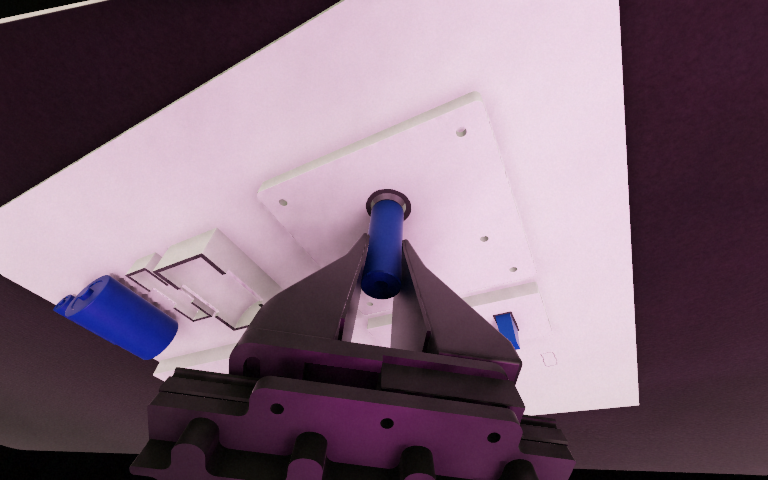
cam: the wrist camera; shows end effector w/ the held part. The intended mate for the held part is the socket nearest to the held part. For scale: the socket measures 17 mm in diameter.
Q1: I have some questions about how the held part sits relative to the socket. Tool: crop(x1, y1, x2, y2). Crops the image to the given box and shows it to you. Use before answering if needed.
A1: crop(300, 160, 450, 310)
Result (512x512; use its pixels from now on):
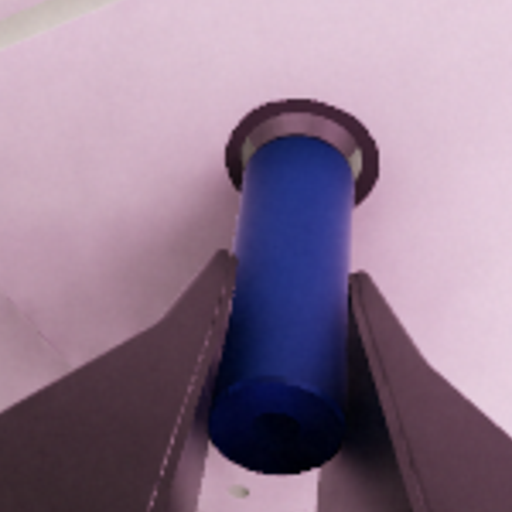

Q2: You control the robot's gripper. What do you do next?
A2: Swing the held part's rear end 5.9° away from the viewer, pivoting on its leading end. Move the held part 1.8 mm toward the viewer. Then slide it straight in.

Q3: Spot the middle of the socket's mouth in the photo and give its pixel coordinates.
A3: (301, 161)

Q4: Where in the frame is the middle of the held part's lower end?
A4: (298, 179)

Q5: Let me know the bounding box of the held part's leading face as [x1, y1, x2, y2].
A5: [244, 132, 353, 223]

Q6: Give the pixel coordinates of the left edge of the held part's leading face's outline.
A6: (243, 173)

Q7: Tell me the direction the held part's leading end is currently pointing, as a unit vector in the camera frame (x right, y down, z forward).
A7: [0.06, -0.62, 0.78]

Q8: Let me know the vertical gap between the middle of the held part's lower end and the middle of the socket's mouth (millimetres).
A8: 1.7 mm

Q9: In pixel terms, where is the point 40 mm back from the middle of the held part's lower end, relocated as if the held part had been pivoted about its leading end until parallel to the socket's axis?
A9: (276, 398)

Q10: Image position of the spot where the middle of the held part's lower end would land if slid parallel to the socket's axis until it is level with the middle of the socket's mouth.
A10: (299, 171)
